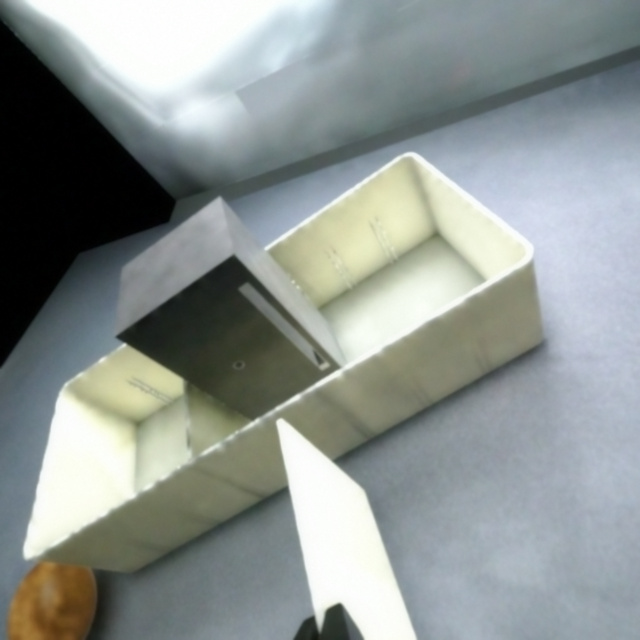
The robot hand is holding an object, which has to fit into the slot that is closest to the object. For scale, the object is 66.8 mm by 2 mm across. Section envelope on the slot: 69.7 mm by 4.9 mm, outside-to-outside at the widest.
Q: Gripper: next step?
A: Swing the object's back end 5.0° away from the camera, pivoting on its leading end. Shift the object 3.0 mm right and 1.4 mm toward the camera. Then push it straight in.

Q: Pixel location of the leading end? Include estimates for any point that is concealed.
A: [326, 460]

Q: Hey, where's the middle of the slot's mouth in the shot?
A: [290, 332]

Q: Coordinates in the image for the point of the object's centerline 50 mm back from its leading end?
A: [371, 614]

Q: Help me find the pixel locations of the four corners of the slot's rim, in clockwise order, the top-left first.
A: [243, 294], [252, 288], [326, 362], [318, 366]

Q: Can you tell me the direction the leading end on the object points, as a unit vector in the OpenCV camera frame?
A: [-0.24, -0.60, 0.76]

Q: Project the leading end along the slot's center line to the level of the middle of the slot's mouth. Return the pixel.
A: [284, 336]

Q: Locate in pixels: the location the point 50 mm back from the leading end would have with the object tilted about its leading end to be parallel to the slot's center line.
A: [377, 615]
